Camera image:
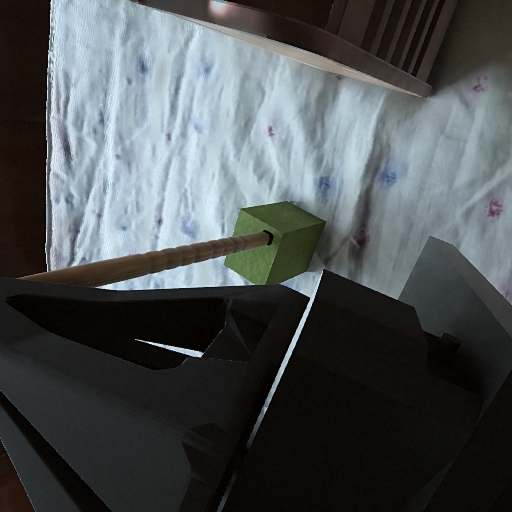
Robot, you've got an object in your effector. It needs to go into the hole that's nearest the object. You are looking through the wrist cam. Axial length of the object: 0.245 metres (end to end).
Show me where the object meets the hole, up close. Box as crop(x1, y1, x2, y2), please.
crop(200, 200, 300, 300)
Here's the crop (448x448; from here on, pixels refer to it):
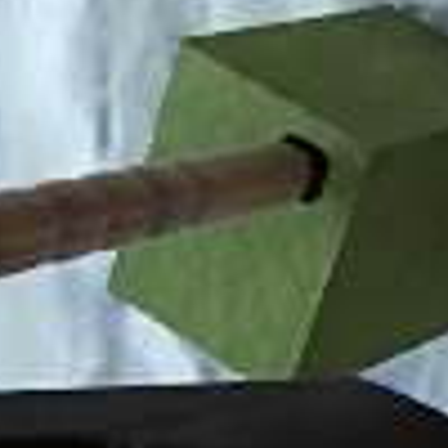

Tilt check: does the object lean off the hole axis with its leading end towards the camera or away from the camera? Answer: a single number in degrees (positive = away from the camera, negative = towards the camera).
+8

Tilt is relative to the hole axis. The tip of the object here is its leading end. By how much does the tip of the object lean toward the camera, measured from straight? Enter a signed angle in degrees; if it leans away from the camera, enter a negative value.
-8°

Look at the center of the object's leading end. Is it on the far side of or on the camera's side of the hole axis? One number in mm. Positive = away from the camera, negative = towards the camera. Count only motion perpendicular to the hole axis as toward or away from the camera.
0

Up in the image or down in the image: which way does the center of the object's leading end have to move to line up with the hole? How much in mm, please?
0 mm

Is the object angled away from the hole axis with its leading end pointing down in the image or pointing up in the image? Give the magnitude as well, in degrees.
down, 1 deg

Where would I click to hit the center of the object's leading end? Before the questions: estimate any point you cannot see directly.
(284, 172)

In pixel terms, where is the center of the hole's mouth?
(300, 169)

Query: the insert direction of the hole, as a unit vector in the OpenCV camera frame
[0.57, -0.19, 0.80]

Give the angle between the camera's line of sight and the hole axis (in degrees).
35 deg

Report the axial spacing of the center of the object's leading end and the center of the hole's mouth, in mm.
3 mm

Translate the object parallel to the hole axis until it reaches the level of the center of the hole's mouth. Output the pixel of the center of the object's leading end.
(299, 168)

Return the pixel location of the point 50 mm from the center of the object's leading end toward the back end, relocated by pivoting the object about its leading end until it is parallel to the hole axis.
(12, 246)
